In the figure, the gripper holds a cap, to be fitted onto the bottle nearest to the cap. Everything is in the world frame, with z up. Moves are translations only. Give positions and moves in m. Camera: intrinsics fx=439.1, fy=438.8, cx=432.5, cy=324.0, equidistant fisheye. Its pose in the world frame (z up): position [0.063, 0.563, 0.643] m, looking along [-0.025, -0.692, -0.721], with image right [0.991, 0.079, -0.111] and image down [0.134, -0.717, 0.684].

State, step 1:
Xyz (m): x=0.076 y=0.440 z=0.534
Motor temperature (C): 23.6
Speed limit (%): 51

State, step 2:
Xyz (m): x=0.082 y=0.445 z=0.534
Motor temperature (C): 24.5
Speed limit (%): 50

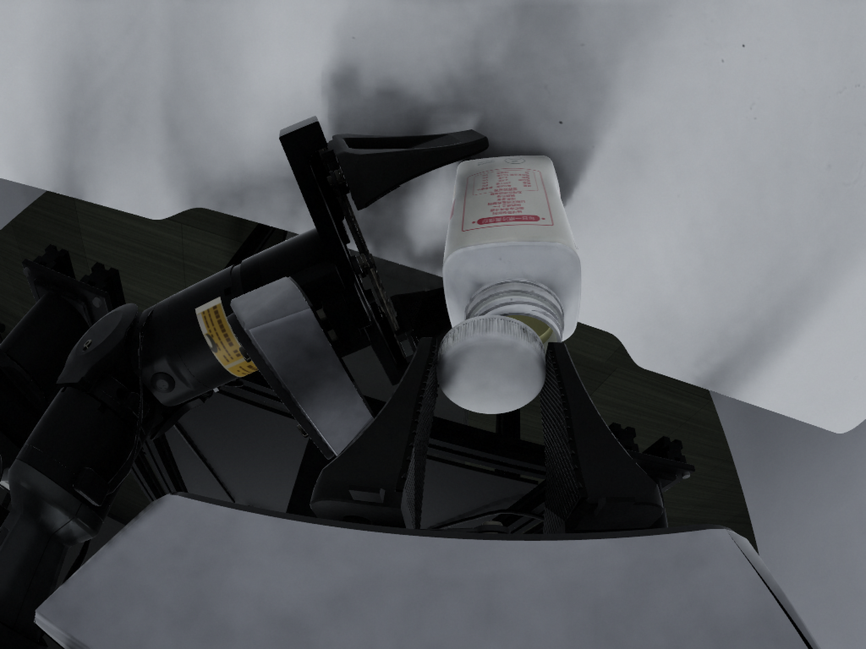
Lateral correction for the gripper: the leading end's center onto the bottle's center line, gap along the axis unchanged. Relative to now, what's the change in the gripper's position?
x=0.009 y=0.002 z=0.000

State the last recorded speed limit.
50%

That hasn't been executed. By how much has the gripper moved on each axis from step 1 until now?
x=0.006 y=0.005 z=0.000
